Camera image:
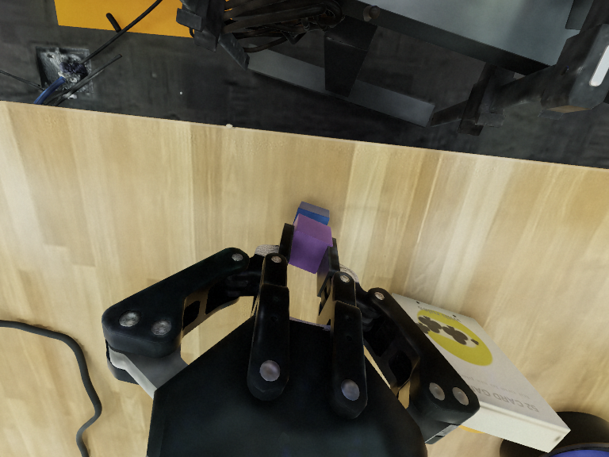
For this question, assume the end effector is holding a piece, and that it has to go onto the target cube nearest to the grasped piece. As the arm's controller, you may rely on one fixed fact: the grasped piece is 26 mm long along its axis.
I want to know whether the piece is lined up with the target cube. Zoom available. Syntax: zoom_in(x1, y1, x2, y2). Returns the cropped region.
zoom_in(240, 190, 340, 290)
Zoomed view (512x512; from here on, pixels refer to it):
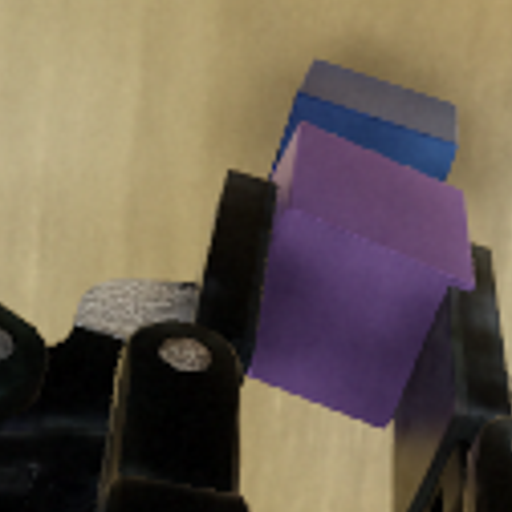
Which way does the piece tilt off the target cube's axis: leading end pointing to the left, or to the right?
Left
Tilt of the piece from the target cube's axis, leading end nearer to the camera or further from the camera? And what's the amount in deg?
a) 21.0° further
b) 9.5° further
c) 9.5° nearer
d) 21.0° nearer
c
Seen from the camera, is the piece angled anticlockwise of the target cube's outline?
No
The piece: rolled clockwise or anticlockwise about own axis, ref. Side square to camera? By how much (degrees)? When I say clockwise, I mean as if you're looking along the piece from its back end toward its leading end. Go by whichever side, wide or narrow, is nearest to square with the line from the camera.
Clockwise, 22.6°
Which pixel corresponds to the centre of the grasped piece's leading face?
(344, 225)
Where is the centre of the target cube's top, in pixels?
(351, 194)
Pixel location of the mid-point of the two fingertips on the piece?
(339, 268)
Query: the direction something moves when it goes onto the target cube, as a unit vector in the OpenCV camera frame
[0.09, -0.31, 0.95]
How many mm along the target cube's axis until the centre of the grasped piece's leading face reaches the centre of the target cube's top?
12 mm
